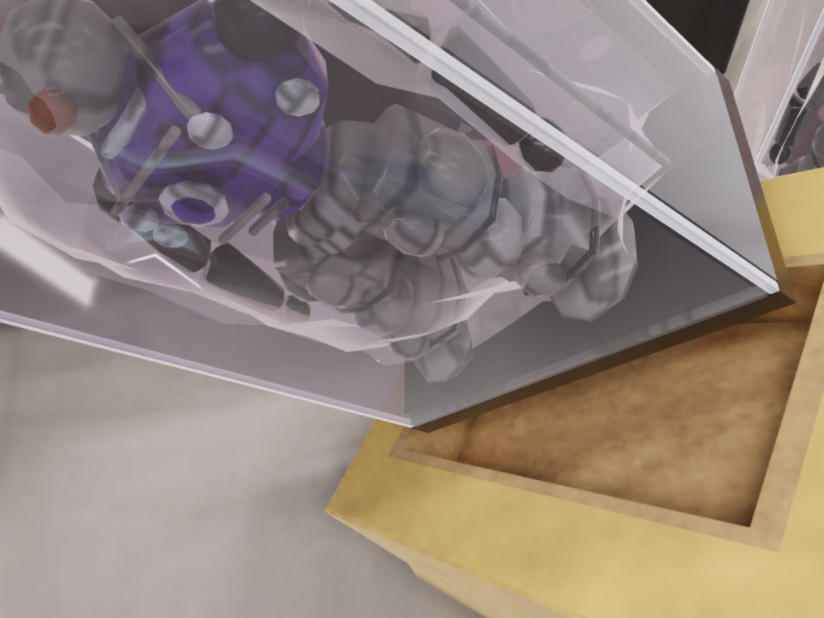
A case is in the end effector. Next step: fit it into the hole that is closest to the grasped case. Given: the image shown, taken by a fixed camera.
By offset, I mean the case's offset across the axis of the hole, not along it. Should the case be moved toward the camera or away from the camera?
toward the camera
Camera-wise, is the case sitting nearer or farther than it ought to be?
farther
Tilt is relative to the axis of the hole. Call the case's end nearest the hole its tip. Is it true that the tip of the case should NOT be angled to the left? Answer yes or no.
no
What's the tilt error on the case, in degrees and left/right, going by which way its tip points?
14.4° right
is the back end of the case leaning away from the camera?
no
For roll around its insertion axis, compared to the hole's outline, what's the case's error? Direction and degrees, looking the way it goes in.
Counterclockwise 20.4°
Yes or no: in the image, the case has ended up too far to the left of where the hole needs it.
No
